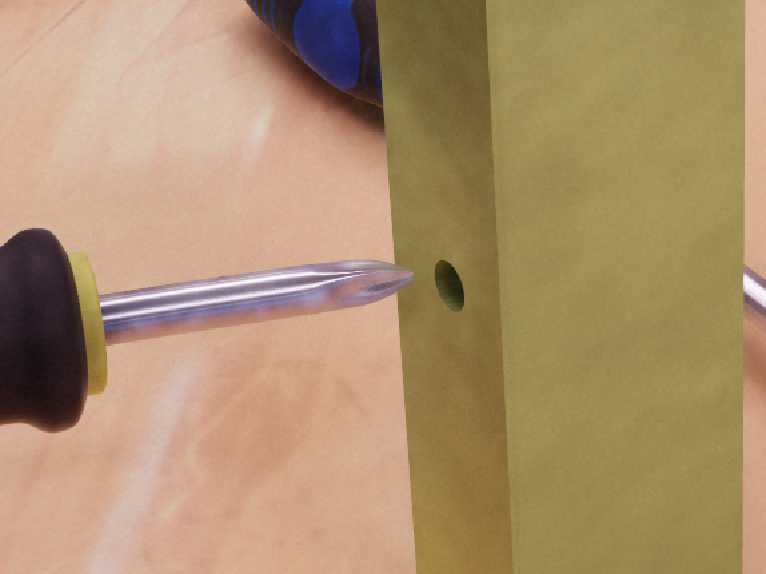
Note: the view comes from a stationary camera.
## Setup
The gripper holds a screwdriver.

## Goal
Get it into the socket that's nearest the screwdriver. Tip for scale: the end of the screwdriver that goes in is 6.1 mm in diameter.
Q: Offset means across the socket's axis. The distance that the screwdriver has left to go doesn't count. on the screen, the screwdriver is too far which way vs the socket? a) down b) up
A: b
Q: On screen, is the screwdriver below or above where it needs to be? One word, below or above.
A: above
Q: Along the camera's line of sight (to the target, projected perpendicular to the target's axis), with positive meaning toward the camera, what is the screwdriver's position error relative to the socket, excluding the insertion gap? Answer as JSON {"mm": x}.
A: {"mm": 3.4}
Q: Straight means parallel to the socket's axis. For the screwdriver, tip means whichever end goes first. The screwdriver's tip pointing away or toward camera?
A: toward
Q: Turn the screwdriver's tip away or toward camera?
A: away
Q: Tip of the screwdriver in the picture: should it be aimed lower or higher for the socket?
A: higher
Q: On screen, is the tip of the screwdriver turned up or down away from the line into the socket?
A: down
